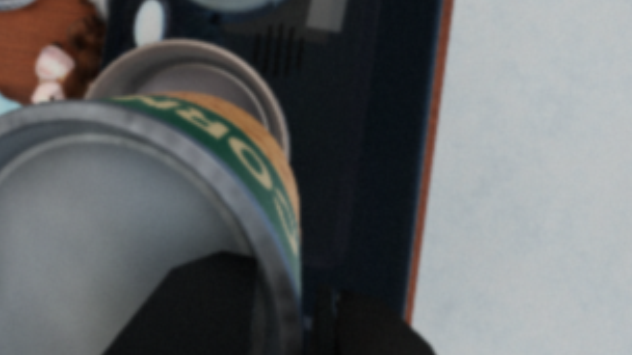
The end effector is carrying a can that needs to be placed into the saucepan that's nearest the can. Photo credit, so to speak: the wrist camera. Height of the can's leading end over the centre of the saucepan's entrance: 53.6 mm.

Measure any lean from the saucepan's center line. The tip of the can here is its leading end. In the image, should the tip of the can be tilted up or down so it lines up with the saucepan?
down
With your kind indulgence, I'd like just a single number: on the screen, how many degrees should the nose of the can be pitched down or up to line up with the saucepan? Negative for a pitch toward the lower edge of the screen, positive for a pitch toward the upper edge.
-4°
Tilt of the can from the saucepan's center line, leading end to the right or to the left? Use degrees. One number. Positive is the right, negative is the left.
3
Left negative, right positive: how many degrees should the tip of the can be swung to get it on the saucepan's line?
-3°
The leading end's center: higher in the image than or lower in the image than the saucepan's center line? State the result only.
Lower
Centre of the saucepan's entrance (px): (175, 151)
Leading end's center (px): (182, 204)
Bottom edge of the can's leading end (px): (184, 316)
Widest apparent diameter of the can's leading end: 232 px
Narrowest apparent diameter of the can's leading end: 213 px
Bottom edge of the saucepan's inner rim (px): (174, 258)
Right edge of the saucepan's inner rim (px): (282, 153)
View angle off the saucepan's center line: 17 degrees
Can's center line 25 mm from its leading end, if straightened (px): (155, 232)
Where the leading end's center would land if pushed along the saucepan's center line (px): (213, 172)
